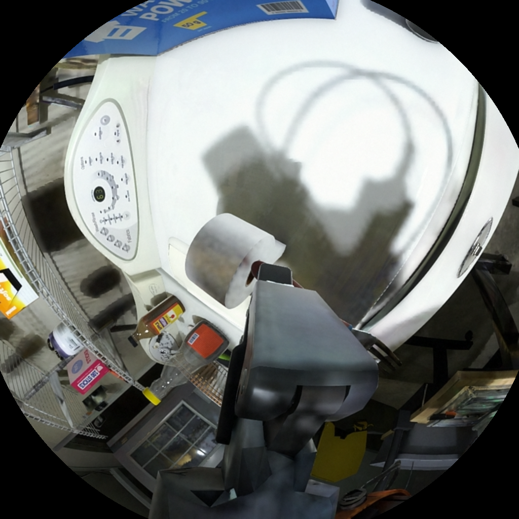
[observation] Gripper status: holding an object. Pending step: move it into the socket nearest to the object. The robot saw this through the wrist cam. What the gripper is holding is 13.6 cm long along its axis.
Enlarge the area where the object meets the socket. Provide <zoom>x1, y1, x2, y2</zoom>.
<zoom>190, 210, 290, 310</zoom>
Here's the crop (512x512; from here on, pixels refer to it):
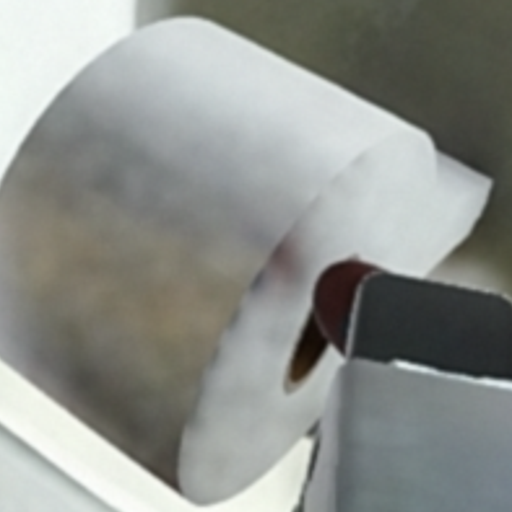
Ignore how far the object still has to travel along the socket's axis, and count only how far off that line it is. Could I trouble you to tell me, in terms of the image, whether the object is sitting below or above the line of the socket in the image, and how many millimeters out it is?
Above, 6 mm
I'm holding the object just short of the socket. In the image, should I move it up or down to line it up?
down
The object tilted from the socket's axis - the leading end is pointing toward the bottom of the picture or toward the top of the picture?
up
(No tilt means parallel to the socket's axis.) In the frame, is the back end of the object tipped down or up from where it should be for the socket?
down
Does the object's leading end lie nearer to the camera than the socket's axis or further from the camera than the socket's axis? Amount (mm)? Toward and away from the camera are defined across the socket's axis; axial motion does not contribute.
20 mm nearer
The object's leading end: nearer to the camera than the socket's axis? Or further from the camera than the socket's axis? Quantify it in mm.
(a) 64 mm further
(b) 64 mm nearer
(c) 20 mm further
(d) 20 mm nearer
d
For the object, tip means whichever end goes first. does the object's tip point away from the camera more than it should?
yes
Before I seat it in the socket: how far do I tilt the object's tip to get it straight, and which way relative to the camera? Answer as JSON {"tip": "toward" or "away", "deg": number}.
{"tip": "toward", "deg": 5}
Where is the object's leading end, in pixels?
(318, 279)
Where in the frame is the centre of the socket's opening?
(321, 326)
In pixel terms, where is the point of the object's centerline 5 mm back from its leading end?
(343, 297)
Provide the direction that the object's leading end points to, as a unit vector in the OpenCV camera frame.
[-0.75, -0.54, 0.37]
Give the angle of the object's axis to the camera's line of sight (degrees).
67
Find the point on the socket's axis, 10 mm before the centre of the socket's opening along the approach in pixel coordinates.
(370, 356)
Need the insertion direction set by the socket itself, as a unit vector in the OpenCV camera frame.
[-0.82, -0.49, 0.29]
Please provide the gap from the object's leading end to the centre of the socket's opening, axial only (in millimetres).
2
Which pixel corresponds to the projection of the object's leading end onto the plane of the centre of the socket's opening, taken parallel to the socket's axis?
(309, 273)
